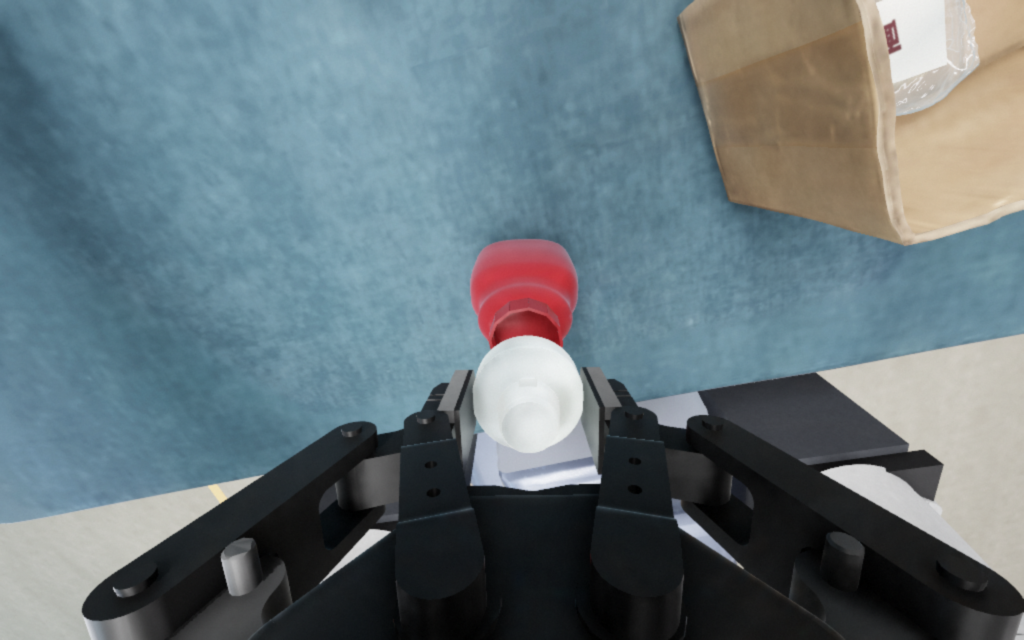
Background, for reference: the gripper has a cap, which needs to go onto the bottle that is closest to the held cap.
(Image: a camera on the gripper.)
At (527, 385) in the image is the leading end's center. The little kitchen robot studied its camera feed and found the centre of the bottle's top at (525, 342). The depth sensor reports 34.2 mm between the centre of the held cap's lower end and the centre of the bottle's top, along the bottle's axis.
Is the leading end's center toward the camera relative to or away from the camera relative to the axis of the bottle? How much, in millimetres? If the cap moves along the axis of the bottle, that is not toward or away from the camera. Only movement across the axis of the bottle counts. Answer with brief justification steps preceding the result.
Leading end at (527, 385), bottle at (525, 342)
Gap along the axis ≈ 34.2 mm
Pushed straight on, it lands at (525, 346)
Its miss has a component of 3.9 px away from the camera
Scale that way ≈ 1.88 px/mm
Offset = 3.9 / 1.88 = 2.1 mm
So: Away, 2.1 mm
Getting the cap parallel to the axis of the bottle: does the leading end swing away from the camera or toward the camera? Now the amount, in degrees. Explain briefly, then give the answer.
Leading end at (527, 385)
30 mm back along its center line: (529, 419)
If it were straight, that would be at (528, 433)
The difference has a component of 13.1 px toward the camera
At about 2.46 px/mm, that's 13.1 / 2.46 = 5.3 mm
Its rear end leans asin(5.3 / 30) = 10° that way, so its leading end points away from the camera
So: Toward, 10°
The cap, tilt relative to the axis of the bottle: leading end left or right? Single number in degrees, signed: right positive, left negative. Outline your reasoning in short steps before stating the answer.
Leading end at (527, 385)
30 mm back along its center line: (529, 419)
If it were straight, that would be at (528, 433)
The difference has a component of 0.5 px right
At about 3.02 px/mm, that's 0.5 / 3.02 = 0.2 mm
Its rear end leans asin(0.2 / 30) = 0° that way
So: 0
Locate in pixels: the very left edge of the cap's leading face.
(475, 386)
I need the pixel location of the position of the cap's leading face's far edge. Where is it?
(528, 432)
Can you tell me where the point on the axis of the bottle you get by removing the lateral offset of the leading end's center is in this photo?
(527, 380)
